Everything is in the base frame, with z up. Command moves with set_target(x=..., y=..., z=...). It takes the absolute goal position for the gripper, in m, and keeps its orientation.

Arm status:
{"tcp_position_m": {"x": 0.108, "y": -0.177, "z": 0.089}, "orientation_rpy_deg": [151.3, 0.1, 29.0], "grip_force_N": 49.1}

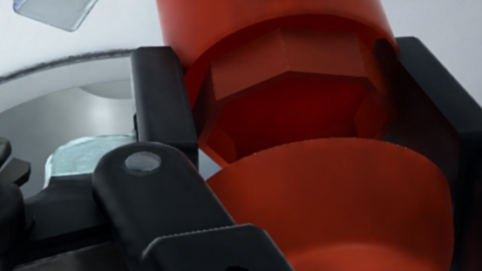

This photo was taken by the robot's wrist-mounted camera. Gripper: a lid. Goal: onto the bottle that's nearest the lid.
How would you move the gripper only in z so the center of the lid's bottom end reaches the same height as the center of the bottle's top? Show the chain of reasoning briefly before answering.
Now at {"x": 0.108, "y": -0.177, "z": 0.089}
Move by {"x": 0.000, "y": 0.000, "z": -0.017}
x: 0.108 + 0.000 = 0.108
y: -0.177 + 0.000 = -0.177
z: 0.089 - 0.017 = 0.072
=> set_target(x=0.108, y=-0.177, z=0.072)
